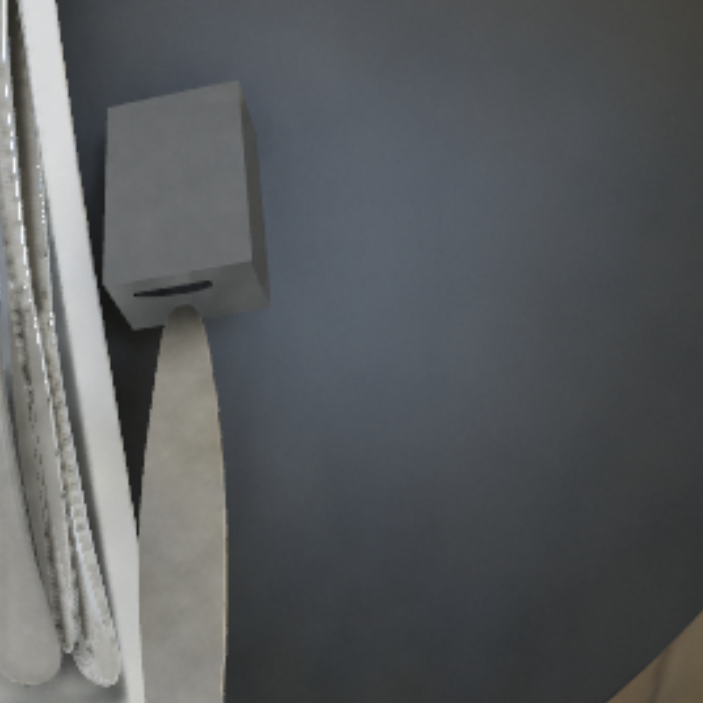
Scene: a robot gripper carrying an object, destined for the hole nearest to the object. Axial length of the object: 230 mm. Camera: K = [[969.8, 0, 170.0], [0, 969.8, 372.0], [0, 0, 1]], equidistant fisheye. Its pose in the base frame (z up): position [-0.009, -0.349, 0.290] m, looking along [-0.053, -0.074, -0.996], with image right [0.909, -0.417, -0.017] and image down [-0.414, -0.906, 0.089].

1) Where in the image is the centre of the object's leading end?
(182, 305)
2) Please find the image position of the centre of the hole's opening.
(173, 290)
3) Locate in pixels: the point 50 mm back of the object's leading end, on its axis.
(186, 498)
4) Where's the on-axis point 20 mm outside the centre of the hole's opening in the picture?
(175, 368)
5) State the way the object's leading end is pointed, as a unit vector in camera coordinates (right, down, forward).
[-0.01, -0.81, 0.58]
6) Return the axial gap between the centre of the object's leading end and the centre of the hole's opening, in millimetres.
2.3 mm
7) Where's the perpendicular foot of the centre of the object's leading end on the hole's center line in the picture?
(173, 299)
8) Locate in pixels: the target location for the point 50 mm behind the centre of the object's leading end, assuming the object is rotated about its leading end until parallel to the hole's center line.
(188, 512)
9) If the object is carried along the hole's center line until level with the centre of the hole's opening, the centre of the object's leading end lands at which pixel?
(182, 296)
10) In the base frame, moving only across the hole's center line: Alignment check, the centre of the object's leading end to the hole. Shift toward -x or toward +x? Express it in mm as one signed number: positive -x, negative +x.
1.2
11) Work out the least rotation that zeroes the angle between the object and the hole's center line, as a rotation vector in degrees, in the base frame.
[8, -3, 0]
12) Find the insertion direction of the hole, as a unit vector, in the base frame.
[0.33, 0.78, -0.54]
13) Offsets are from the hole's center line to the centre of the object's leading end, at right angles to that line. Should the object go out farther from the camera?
No
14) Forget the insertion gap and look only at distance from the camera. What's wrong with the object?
Too far from the camera.
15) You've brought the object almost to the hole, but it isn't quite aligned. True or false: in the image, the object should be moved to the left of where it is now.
True
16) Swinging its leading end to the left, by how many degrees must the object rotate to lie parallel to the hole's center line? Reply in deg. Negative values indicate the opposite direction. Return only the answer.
0.5
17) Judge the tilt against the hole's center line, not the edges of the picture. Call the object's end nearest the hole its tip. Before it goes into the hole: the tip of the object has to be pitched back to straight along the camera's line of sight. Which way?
Toward the lens
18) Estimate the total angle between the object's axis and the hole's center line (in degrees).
8.4°
